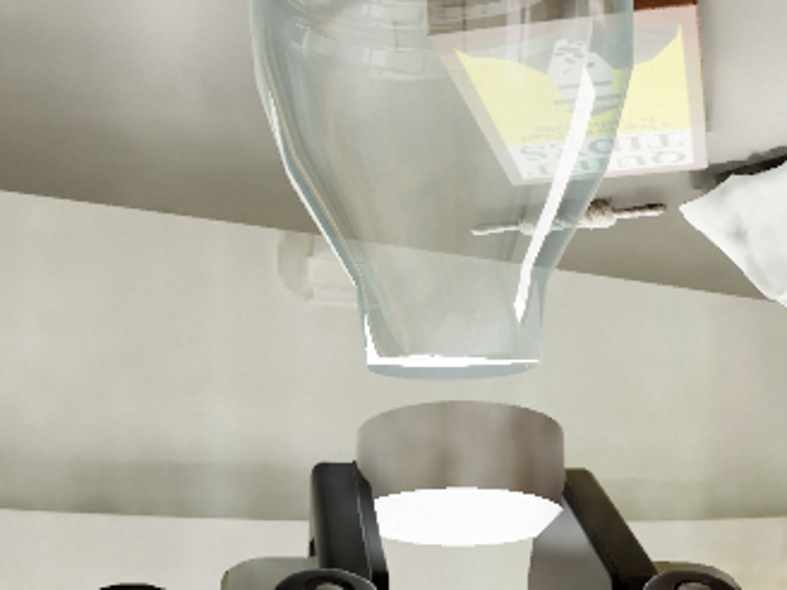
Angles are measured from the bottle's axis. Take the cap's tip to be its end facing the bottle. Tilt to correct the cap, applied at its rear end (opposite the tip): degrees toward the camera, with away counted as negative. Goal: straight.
-13°
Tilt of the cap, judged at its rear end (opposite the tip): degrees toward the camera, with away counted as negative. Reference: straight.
13°
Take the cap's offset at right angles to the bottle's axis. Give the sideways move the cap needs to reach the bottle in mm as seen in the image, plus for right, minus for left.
-0.7 mm
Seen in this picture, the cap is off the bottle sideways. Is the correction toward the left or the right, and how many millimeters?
Toward the left, 0.7 mm
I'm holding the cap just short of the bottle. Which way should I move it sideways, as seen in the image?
Left.
